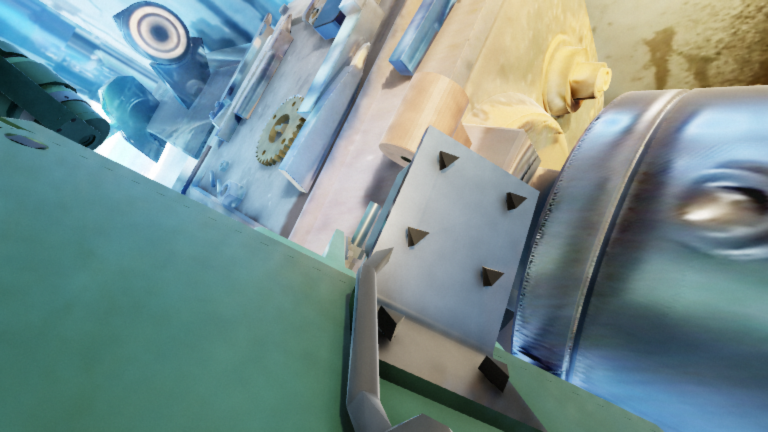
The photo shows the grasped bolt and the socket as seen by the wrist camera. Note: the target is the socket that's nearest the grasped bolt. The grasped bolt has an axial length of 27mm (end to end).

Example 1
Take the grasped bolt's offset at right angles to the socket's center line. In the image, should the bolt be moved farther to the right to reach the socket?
Yes

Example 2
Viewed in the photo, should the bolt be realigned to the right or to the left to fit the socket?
Right

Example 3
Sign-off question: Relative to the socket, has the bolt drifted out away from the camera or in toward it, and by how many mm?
In toward the camera, 5.3 mm

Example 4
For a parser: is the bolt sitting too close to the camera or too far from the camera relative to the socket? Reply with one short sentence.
It is too close to the camera.
